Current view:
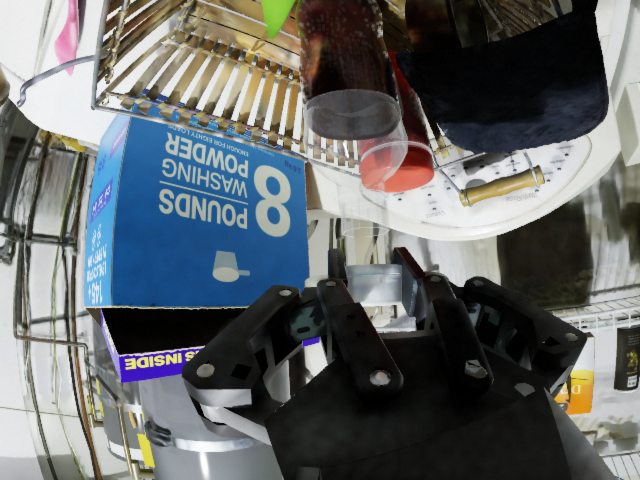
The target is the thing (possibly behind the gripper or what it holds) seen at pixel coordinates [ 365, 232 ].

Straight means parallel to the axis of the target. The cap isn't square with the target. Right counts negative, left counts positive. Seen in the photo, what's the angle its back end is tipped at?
2°

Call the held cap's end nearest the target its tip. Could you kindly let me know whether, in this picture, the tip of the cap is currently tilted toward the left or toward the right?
The tip is tilted toward the right.

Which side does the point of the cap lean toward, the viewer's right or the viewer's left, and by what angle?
The viewer's right, 2°

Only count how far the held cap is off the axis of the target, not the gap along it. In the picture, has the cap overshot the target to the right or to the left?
It has overshot to the right.

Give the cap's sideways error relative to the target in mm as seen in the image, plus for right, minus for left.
+2.2 mm

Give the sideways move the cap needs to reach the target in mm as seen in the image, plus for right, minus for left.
-2.2 mm
